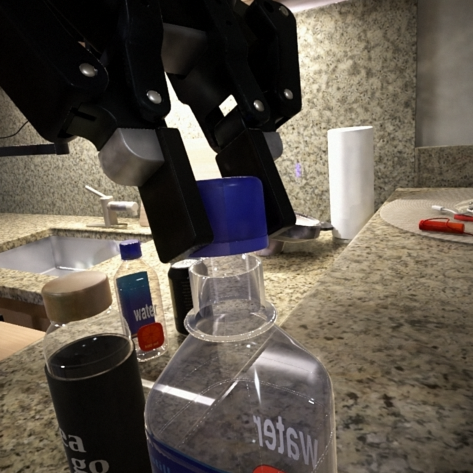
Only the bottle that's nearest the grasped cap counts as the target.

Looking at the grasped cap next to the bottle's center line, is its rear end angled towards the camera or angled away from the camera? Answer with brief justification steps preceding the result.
Leading end at (223, 249)
20 mm back along its center line: (217, 190)
If it were straight, that would be at (216, 191)
The difference has a component of 1.7 px away from the camera
At about 0.5 px/mm, that's 1.7 / 0.5 = 3.4 mm
Its rear end leans asin(3.4 / 20) = 10° that way, so its leading end points towards the camera
Answer: away

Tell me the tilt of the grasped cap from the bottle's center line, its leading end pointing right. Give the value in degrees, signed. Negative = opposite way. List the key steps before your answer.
Leading end at (223, 249)
20 mm back along its center line: (217, 190)
If it were straight, that would be at (216, 191)
The difference has a component of 0.9 px right
At about 3.06 px/mm, that's 0.9 / 3.06 = 0.3 mm
Its rear end leans asin(0.3 / 20) = 1° that way, so its leading end points left
Answer: -1

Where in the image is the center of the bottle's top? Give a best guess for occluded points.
(225, 264)

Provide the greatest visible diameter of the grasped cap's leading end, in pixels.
92

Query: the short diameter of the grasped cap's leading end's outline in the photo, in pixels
12

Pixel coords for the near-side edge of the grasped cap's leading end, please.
(224, 256)

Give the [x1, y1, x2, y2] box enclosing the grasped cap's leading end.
[177, 243, 268, 258]

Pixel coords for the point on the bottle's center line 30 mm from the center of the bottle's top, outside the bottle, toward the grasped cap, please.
(215, 176)

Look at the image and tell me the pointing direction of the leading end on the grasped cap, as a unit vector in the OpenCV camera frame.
[0.09, 0.99, 0.10]

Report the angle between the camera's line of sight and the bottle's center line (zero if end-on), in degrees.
71

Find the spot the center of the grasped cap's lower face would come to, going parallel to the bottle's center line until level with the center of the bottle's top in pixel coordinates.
(224, 265)

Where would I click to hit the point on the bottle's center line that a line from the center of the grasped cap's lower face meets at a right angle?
(223, 249)
